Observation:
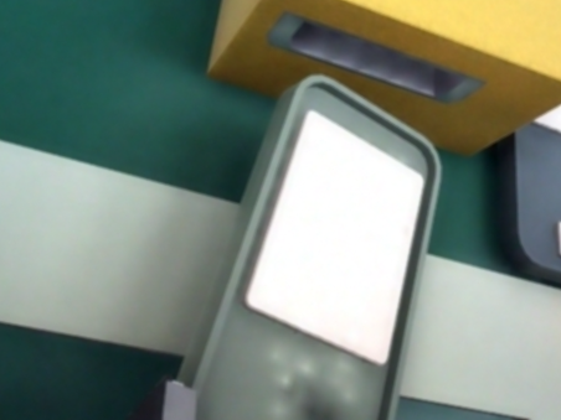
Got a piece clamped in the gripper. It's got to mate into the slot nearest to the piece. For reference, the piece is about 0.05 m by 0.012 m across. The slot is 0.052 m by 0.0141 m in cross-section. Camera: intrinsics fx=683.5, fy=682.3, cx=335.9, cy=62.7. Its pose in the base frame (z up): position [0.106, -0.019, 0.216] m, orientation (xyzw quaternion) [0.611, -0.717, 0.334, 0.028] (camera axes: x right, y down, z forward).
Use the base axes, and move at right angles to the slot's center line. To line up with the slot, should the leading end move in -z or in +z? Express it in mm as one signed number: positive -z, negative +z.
-4.0
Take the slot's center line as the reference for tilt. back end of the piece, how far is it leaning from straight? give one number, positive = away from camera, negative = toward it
-2.4°
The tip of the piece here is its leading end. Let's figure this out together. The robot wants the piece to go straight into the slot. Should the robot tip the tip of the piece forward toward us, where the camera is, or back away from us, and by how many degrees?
Forward toward us, 2.4 degrees.
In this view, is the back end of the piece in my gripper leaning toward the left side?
Yes
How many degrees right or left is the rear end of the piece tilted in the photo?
10.4° left.
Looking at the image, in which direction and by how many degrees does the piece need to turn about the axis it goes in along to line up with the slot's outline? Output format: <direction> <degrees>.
counterclockwise 8.8
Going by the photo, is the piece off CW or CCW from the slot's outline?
It's off 8.8° CW.
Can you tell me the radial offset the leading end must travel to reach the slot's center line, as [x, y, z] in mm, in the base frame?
[0.0, -0.1, 4.0]
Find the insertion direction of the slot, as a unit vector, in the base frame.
[0.93, -0.36, 0.00]
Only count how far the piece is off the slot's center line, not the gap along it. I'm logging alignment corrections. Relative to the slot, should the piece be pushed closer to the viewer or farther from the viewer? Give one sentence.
It should be pushed closer to the viewer.
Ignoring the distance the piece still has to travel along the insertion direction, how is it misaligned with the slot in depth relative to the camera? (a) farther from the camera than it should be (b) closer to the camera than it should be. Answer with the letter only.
a
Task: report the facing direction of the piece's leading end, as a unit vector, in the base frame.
[0.85, -0.52, 0.05]
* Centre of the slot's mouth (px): (377, 62)
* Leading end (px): (367, 114)
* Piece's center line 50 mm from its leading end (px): (318, 291)
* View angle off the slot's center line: 57.8 degrees
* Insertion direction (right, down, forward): [0.08, -0.85, 0.53]
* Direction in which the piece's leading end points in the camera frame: [0.25, -0.80, 0.54]
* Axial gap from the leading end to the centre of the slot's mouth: 14.7 mm
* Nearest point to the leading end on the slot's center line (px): (374, 108)
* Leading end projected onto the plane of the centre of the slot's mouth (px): (369, 68)
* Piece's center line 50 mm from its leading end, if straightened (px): (356, 299)
